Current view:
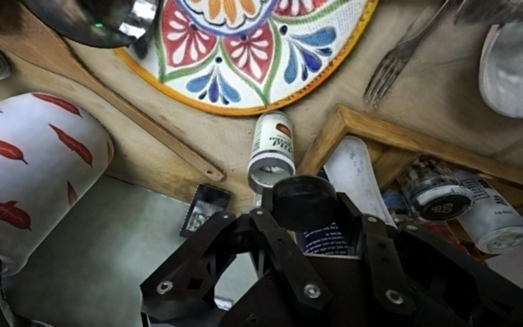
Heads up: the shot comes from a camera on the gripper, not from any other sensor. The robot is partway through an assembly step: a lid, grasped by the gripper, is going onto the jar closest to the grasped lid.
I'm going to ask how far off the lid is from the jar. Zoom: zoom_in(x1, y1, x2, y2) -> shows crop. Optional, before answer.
zoom_in(190, 80, 400, 290)
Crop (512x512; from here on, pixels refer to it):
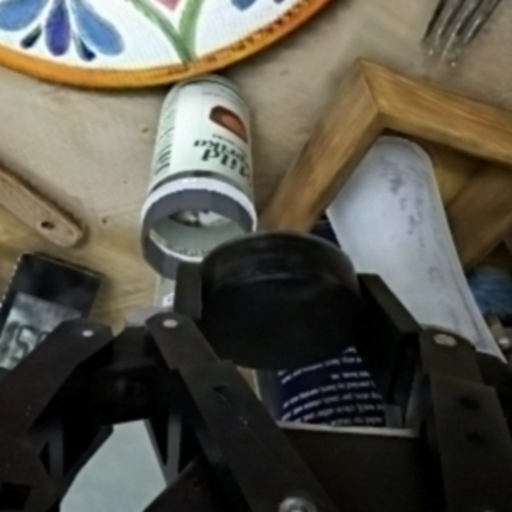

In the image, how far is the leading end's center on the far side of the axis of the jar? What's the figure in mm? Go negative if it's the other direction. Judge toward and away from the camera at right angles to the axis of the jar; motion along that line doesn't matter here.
-18.1

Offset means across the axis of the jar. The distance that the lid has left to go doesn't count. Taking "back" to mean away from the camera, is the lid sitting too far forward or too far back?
too far forward
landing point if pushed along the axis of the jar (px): (266, 215)
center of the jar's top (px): (197, 249)
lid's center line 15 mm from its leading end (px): (277, 324)
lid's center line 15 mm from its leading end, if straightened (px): (276, 324)

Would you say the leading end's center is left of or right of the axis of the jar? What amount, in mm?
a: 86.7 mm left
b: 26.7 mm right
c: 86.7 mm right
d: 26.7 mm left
b

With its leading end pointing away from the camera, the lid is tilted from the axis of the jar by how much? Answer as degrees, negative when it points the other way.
0

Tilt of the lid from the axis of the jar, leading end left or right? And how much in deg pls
left, 1°
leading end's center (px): (273, 285)
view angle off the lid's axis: 51°
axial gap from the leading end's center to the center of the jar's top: 33.4 mm
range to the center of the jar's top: 20.8 cm
